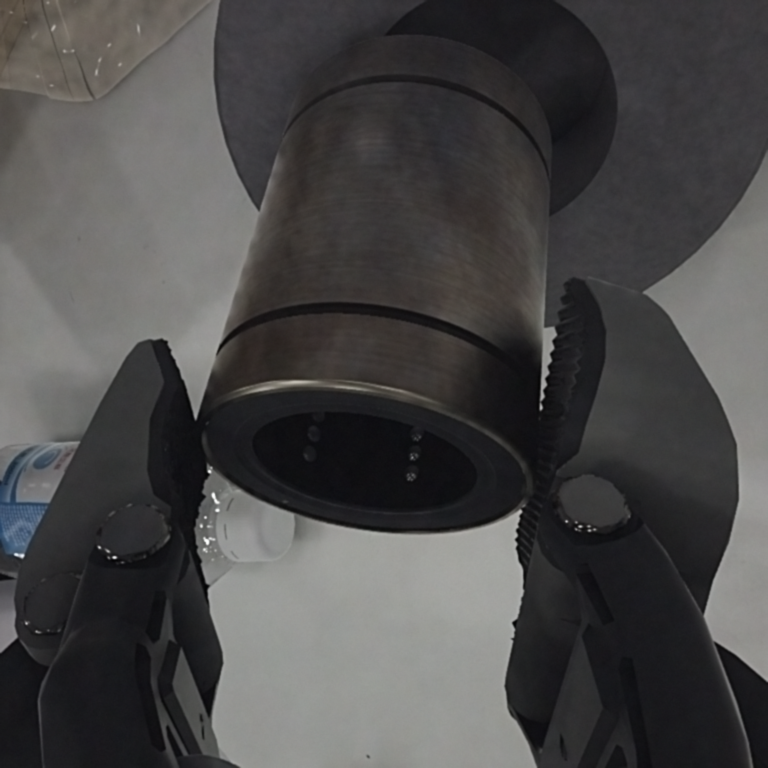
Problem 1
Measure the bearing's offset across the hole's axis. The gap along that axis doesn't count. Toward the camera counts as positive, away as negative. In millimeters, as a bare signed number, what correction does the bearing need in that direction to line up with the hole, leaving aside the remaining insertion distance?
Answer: 2
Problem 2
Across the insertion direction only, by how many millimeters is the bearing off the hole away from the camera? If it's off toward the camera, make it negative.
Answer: +2 mm
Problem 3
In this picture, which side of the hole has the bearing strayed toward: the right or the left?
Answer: It has strayed toward the left.
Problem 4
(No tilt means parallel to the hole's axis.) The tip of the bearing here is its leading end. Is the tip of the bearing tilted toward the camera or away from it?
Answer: toward
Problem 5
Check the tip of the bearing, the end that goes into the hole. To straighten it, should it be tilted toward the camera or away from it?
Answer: Away from it
